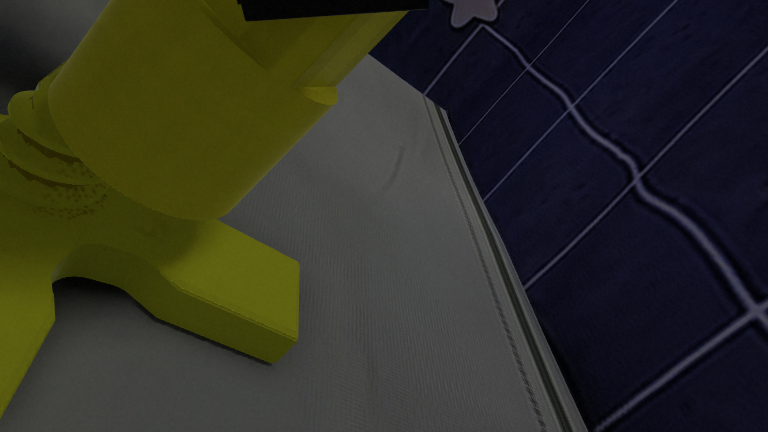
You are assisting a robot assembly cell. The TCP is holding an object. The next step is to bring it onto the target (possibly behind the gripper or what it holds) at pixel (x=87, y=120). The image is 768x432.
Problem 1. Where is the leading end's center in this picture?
(153, 145)

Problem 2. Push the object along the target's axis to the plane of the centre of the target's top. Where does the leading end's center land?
(148, 153)

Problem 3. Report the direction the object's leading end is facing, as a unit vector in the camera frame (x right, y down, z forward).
[-0.71, 0.62, 0.32]

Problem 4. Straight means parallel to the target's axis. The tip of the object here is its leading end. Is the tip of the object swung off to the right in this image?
No.

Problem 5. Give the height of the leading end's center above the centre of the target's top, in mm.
2.4 mm

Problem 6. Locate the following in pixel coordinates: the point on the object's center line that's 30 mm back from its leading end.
(243, 40)
